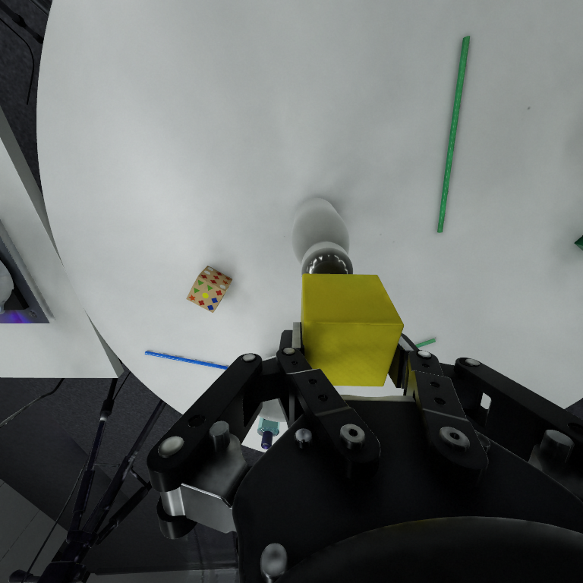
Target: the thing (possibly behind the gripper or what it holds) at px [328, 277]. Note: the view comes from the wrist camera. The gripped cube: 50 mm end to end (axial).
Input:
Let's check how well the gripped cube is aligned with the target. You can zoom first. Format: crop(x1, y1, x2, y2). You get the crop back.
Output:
crop(250, 220, 430, 400)
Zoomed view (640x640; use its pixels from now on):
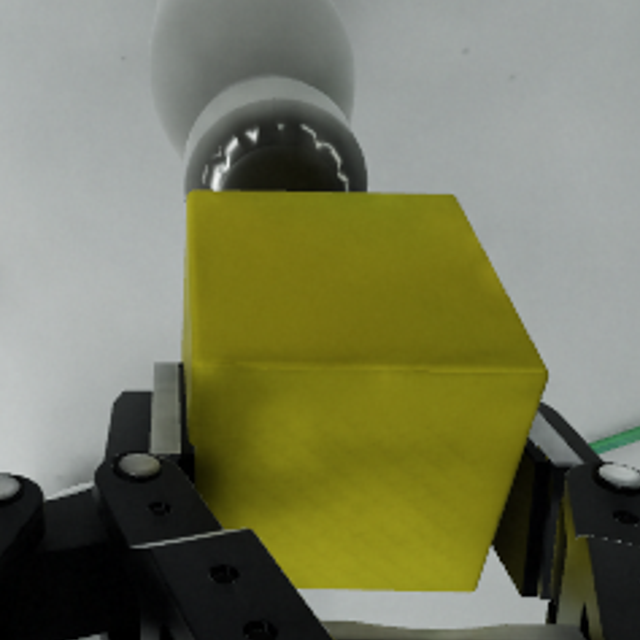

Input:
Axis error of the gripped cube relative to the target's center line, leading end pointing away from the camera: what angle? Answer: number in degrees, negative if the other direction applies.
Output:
-7

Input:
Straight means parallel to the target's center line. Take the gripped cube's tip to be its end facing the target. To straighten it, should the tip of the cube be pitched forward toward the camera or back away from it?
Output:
The tip should be pitched back away from the camera.

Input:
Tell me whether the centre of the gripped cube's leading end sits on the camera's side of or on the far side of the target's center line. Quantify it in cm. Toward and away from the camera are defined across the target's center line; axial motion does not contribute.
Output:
0.74 cm to the far side

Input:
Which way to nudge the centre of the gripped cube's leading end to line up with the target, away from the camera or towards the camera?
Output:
towards

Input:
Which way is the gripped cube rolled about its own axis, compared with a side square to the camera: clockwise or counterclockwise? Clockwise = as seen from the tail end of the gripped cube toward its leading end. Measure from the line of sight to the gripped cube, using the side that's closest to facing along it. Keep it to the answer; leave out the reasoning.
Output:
clockwise

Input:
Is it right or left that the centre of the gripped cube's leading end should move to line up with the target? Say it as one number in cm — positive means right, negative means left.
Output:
-0.15
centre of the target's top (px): (278, 203)
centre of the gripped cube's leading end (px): (307, 296)
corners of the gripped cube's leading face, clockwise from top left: (186, 186), (456, 190), (411, 391), (180, 387)
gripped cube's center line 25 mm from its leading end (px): (325, 380)
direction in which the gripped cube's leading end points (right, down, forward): [0.02, -0.55, 0.83]
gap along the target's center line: 3.12 cm
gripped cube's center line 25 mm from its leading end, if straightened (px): (324, 366)
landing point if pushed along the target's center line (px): (291, 230)
